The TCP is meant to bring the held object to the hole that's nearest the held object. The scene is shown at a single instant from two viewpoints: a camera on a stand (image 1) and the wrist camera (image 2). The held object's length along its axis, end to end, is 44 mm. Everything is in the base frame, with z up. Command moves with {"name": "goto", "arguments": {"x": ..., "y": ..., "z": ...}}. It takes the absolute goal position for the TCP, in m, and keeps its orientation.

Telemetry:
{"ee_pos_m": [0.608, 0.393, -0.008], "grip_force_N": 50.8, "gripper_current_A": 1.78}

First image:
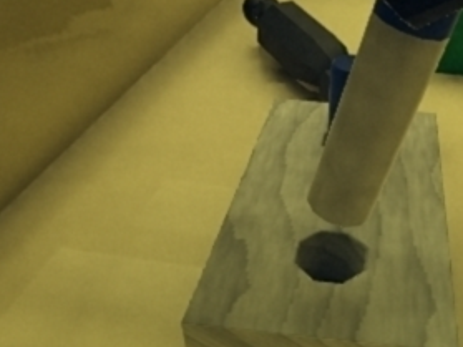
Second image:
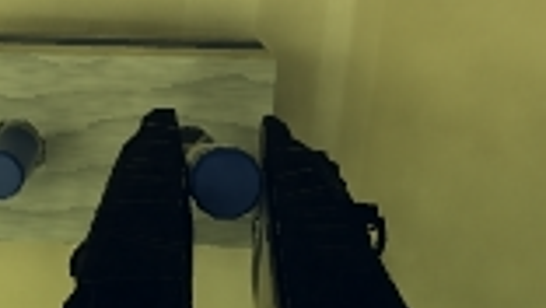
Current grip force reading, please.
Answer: 50.8 N
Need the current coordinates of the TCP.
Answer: [0.608, 0.393, -0.008]
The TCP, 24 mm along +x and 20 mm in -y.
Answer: {"name": "goto", "arguments": {"x": 0.632, "y": 0.373, "z": -0.008}}
